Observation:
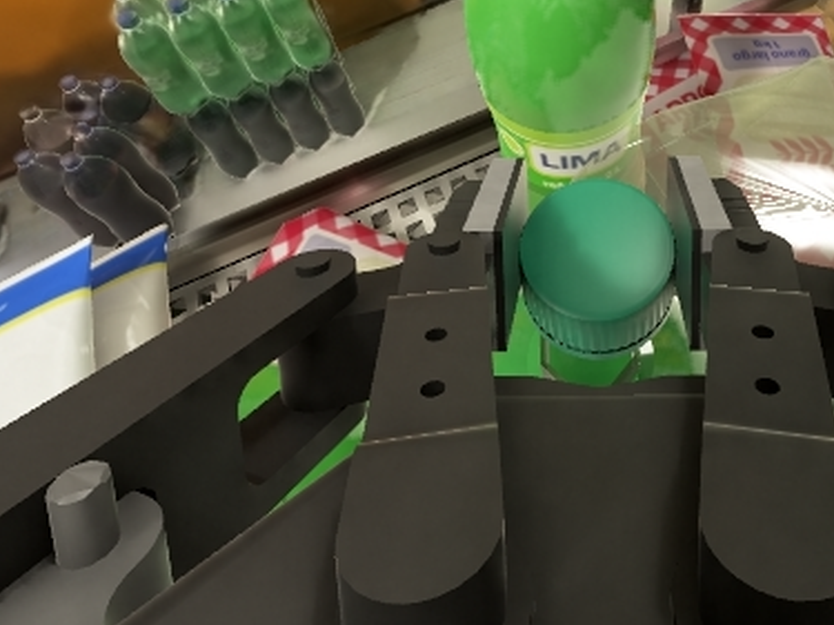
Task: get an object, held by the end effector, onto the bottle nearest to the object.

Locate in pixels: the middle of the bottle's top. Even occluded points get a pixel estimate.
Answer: [589, 338]
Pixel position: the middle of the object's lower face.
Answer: [598, 281]
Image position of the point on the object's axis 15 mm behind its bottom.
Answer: [597, 246]
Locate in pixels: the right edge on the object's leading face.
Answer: [673, 277]
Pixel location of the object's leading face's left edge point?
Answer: [522, 285]
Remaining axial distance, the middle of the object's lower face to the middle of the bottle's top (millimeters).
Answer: 36 mm
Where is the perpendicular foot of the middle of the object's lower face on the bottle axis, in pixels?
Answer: [585, 282]
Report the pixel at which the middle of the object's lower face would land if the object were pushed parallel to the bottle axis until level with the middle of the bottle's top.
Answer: [600, 337]
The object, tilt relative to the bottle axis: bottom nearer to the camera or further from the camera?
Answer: Nearer
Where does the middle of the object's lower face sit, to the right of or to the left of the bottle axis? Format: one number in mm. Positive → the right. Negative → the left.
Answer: 3
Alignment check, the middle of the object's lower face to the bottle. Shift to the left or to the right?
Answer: Left
